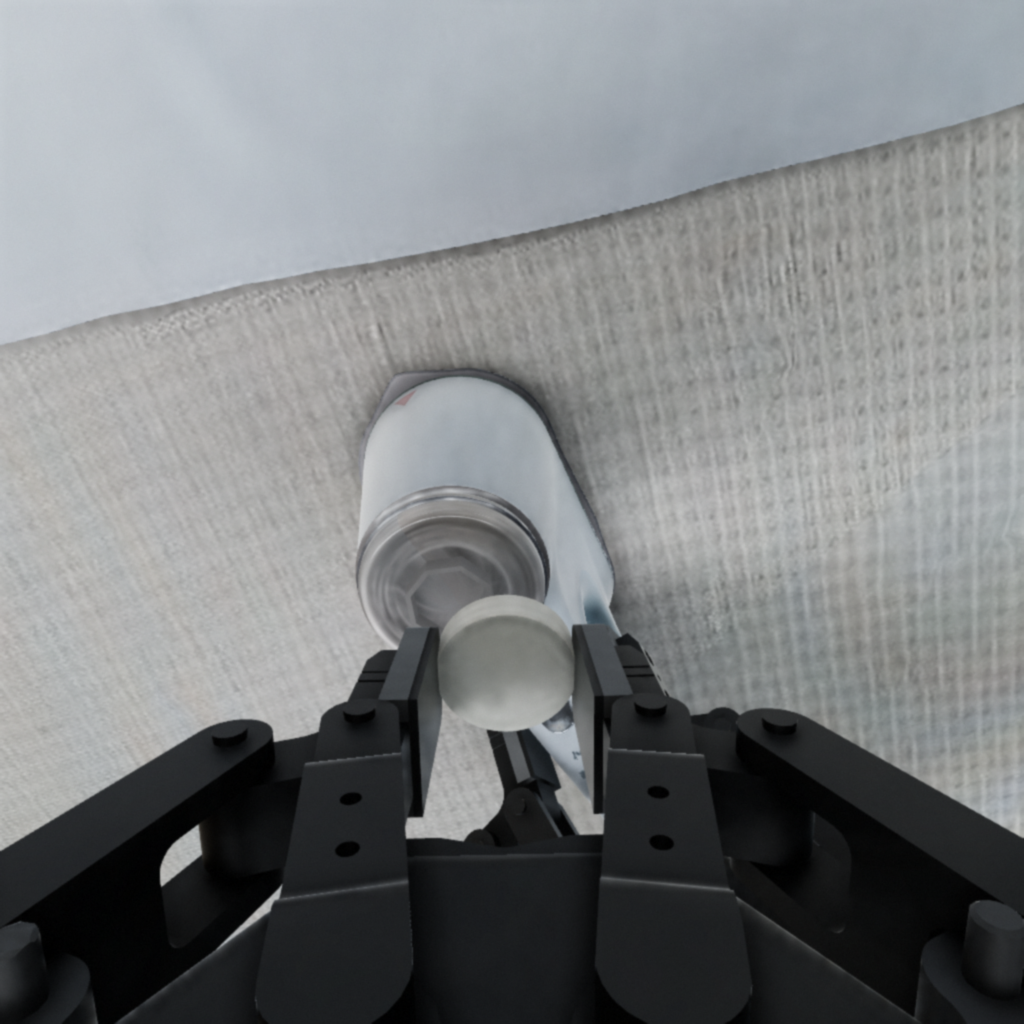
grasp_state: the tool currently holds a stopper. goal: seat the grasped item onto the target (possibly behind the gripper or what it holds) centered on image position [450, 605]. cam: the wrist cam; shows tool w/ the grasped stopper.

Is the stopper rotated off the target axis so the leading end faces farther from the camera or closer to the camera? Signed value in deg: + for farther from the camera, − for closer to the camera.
0
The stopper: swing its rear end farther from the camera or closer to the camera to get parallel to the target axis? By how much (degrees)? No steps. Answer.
0°
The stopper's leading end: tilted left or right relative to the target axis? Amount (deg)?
0°
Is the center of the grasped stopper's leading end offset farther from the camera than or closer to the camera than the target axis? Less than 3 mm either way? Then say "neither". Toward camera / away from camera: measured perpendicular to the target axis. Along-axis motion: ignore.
Closer
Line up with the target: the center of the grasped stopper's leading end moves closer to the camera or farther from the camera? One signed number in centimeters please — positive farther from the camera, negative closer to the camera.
0.9
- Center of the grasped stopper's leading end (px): (505, 653)
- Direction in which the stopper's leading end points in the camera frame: [-0.02, -0.40, 0.92]
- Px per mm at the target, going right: 3.7
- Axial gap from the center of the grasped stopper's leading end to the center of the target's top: 3.5 cm
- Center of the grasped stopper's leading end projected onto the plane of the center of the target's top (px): (503, 577)
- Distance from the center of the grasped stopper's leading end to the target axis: 1.7 cm
